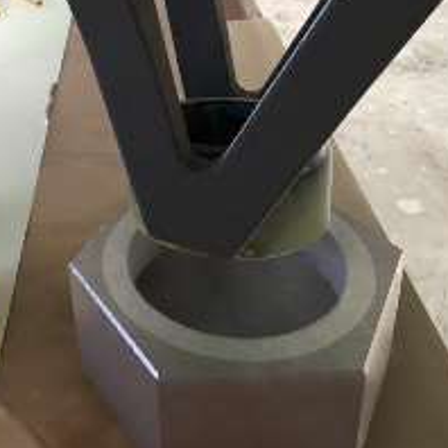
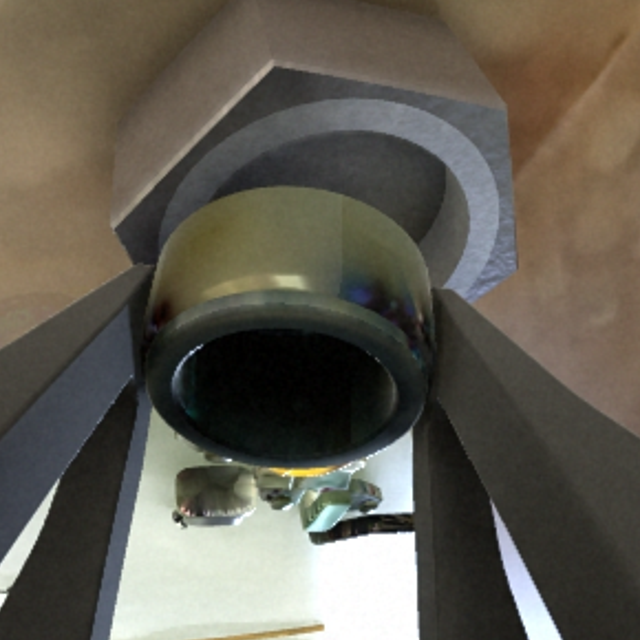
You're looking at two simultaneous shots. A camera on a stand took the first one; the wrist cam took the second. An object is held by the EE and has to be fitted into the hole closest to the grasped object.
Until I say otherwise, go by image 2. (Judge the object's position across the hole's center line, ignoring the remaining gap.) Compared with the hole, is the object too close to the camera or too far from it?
Too far
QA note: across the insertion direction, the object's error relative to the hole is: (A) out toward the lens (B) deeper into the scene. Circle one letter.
B
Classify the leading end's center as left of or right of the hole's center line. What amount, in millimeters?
Left, 6 mm
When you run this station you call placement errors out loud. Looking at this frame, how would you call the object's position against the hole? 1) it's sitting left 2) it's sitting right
1
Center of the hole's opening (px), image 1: [233, 256]
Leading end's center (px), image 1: [226, 214]
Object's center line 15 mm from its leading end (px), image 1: [227, 136]
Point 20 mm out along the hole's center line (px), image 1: [234, 160]
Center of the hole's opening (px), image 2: [334, 250]
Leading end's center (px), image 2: [292, 288]
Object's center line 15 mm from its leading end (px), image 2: [286, 381]
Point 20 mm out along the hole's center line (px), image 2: [365, 366]
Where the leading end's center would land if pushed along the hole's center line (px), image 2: [287, 266]
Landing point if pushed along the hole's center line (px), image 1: [226, 233]
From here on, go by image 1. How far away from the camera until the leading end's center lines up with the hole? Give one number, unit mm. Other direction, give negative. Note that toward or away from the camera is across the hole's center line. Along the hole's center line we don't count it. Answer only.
-6
